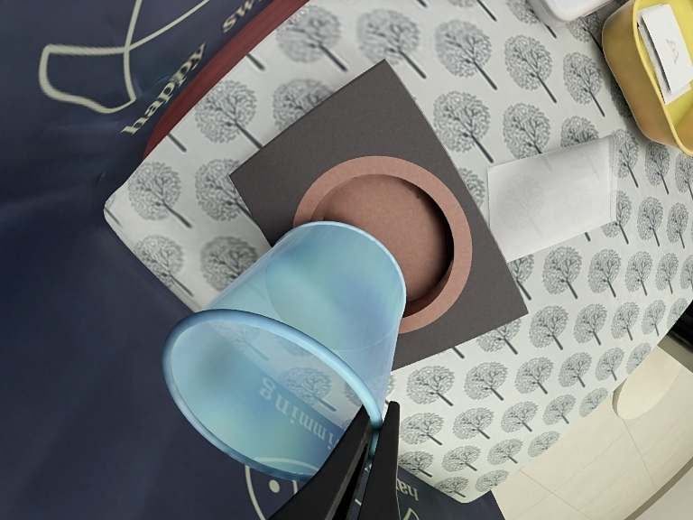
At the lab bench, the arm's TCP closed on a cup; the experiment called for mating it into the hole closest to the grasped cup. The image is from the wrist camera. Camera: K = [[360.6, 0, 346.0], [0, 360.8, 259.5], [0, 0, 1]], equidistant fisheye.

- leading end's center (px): (332, 290)
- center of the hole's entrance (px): (377, 251)
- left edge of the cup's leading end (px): (266, 284)
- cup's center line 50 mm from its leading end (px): (303, 341)
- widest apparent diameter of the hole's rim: 151 px
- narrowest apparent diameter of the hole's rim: 142 px
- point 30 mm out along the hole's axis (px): (364, 267)
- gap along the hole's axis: 11 mm
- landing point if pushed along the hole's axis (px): (338, 283)
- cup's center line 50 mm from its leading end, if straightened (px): (296, 330)
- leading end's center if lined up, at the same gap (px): (372, 256)
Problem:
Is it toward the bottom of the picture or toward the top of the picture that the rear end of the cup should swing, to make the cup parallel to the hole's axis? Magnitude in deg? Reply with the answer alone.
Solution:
up, 6.8 deg
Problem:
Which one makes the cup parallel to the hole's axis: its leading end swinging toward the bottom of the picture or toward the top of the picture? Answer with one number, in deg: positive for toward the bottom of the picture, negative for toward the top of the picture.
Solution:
6.8
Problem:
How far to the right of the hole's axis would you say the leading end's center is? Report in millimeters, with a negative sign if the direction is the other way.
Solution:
-23
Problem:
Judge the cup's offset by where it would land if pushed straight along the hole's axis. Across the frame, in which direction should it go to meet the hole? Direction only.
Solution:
right
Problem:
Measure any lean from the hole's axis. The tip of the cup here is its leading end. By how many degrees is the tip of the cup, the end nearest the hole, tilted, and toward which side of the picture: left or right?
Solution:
3.0° to the left
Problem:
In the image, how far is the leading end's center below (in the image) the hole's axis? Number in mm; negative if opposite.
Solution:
23
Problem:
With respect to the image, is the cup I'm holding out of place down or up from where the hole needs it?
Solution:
down
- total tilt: 7.5 deg
